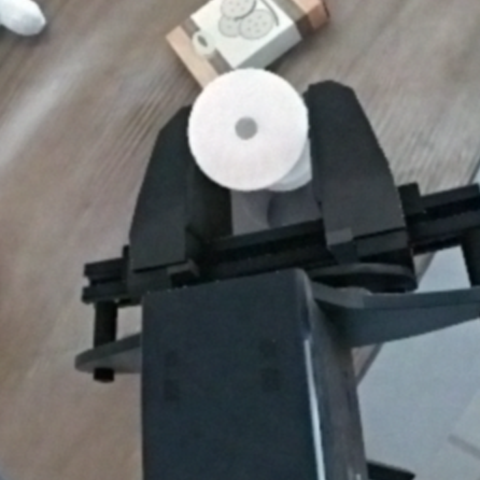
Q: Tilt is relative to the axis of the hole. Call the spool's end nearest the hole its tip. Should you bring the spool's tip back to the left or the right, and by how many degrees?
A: The right, 6°
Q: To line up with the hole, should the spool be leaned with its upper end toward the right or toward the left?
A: Its upper end should be leaned toward the left.
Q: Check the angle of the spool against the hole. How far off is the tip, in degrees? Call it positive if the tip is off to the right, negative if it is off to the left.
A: -6°
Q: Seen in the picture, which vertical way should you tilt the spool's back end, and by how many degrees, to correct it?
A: Up, 19°
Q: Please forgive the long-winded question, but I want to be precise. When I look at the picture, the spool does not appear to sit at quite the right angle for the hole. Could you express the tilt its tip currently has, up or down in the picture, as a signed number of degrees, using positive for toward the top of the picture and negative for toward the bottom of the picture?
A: +19°
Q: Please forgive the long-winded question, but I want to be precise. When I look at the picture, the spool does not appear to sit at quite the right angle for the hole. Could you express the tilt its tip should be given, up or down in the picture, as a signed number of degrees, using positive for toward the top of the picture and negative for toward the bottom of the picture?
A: -19°
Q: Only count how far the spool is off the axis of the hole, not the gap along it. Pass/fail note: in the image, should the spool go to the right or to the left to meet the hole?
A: To the left
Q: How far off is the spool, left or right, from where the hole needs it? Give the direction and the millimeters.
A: 2 mm right
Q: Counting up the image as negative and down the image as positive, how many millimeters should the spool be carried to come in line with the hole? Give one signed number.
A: +11 mm
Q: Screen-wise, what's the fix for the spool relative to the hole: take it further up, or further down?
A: Take it further down on the screen.
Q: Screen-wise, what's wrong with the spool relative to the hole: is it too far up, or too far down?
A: It's too far up on the screen.
